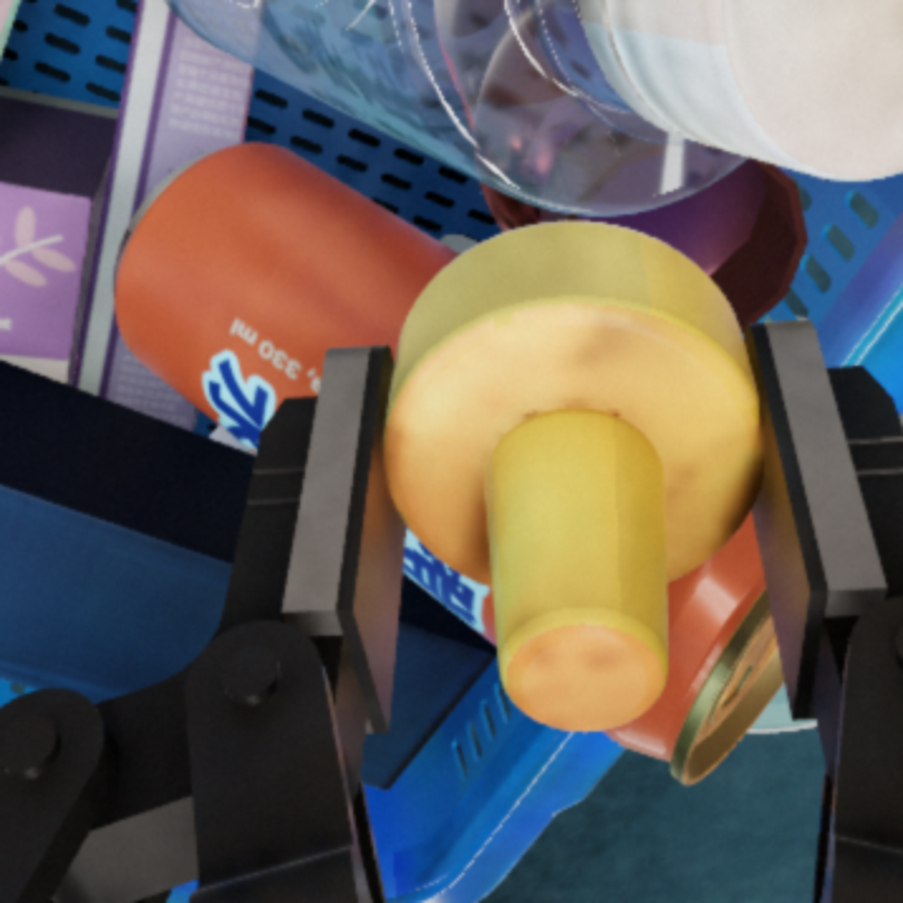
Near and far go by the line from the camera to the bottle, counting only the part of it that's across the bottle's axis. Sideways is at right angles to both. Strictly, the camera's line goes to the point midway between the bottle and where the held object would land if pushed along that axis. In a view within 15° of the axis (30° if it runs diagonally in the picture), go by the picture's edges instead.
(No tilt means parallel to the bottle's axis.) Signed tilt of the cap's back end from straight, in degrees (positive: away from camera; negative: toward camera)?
-3°
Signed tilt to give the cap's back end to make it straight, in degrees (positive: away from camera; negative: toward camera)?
+3°
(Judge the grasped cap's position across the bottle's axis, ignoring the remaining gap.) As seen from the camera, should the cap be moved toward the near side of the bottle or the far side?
far
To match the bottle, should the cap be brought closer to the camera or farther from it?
Farther
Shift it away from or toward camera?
Away
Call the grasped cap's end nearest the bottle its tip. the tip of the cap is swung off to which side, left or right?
right
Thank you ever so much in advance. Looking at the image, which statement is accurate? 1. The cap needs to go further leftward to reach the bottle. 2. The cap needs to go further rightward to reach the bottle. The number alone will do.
2
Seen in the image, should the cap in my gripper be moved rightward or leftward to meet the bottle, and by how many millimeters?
Rightward, 18.7 mm
